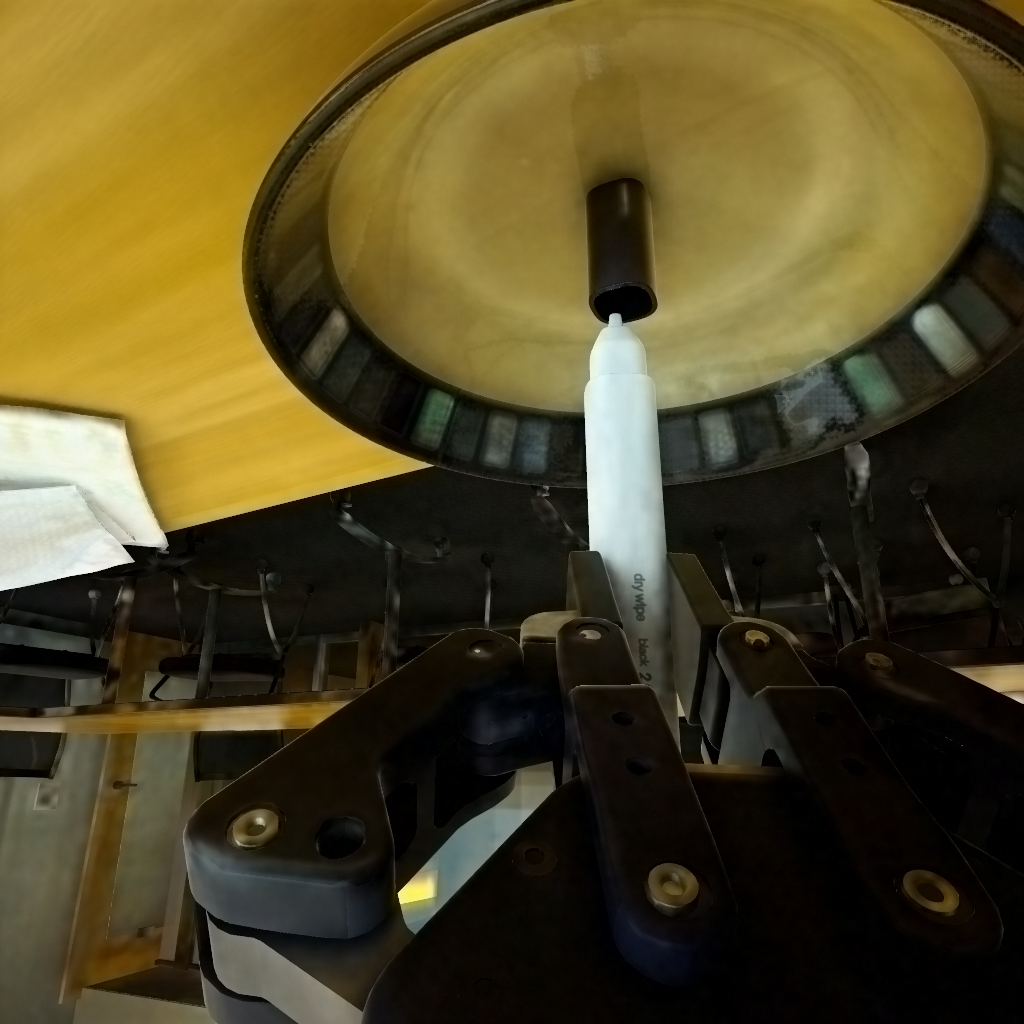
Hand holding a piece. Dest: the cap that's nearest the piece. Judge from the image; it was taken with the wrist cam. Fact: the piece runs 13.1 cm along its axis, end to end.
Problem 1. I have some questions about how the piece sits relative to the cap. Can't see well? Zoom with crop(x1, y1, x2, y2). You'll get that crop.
crop(540, 270, 710, 440)
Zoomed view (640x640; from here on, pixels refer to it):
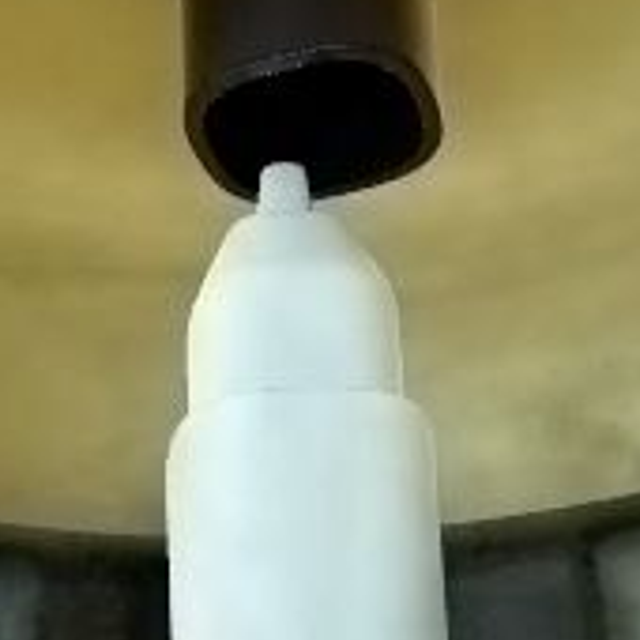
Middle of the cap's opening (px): (313, 129)
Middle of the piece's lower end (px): (282, 169)
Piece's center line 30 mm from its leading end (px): (301, 522)
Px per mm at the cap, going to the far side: 8.2
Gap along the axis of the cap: 1.8 mm
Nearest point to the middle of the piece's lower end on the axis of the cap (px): (314, 150)
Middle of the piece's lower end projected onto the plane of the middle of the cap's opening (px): (281, 148)

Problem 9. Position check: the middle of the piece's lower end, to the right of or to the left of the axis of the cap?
Left

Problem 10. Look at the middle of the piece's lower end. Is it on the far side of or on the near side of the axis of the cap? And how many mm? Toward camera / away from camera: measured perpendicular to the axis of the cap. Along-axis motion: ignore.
Far side, 2.0 mm

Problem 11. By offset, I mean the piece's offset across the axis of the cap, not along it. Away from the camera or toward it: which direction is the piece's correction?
Toward the camera.

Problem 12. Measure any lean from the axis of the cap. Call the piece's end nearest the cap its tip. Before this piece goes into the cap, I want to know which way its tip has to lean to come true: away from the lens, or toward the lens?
Toward the lens
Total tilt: 4°
